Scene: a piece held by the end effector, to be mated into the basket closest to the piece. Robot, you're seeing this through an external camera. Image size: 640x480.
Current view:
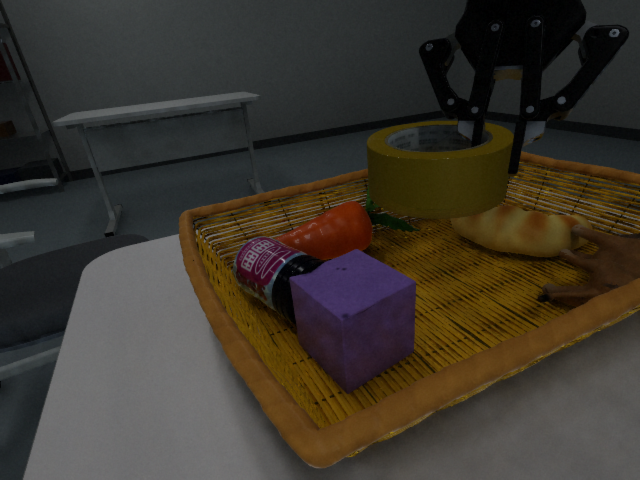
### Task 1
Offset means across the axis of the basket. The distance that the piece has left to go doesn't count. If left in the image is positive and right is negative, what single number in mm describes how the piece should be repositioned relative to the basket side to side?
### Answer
-4.7 mm
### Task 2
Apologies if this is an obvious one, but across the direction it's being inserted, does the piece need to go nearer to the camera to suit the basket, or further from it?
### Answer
nearer
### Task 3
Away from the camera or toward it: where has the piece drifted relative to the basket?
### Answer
Away from it
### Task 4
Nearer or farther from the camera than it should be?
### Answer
farther
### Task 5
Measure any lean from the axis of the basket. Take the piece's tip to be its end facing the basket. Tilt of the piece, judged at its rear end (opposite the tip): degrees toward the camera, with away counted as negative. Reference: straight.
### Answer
3°
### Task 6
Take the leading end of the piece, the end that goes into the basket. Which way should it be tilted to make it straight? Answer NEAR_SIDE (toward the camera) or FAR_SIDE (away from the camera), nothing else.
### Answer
NEAR_SIDE
